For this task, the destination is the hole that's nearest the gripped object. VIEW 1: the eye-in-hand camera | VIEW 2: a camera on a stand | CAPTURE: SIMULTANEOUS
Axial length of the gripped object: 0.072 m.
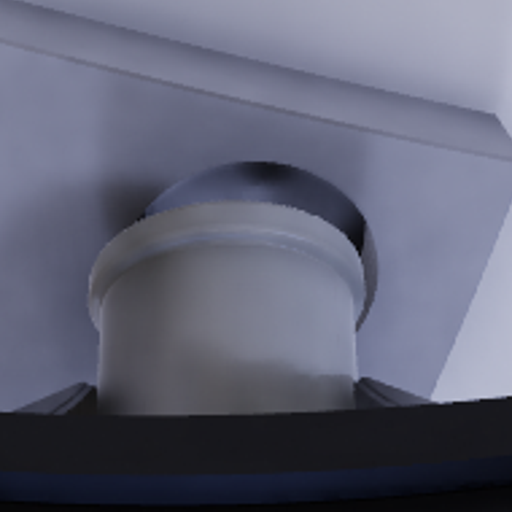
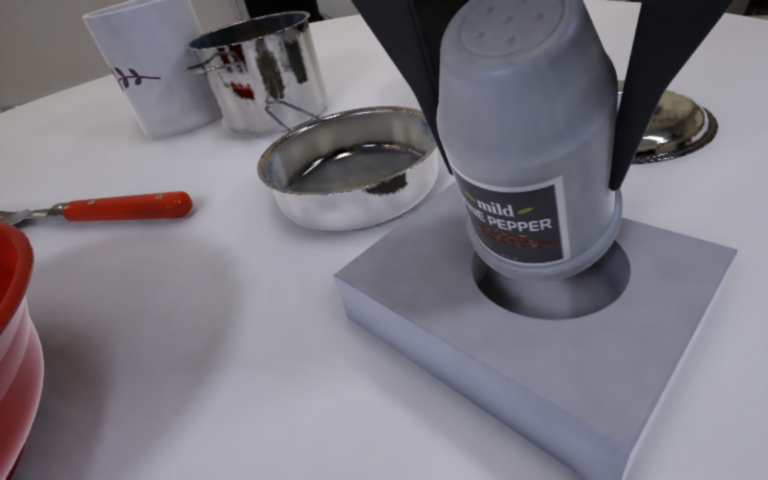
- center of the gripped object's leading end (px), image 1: (226, 281)
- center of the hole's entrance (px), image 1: (248, 282)
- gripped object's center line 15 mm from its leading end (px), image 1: (228, 359)
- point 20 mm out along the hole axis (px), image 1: (253, 344)
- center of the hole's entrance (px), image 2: (546, 262)
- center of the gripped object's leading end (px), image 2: (540, 215)
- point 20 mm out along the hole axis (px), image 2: (549, 210)
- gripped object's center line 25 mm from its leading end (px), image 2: (533, 169)
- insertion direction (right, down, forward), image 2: [0.18, 0.78, 0.60]
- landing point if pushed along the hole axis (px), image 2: (539, 245)
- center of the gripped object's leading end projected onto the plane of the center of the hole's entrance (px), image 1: (224, 246)
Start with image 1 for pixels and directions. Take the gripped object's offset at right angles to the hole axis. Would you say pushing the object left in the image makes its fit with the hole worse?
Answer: Yes
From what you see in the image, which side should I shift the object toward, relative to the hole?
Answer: The right
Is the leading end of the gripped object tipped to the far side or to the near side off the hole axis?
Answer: near side
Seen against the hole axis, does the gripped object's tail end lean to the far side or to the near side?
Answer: far side
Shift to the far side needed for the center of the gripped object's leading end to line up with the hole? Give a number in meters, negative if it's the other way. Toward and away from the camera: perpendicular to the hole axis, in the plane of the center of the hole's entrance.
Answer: +0.008
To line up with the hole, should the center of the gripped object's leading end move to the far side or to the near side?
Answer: far side
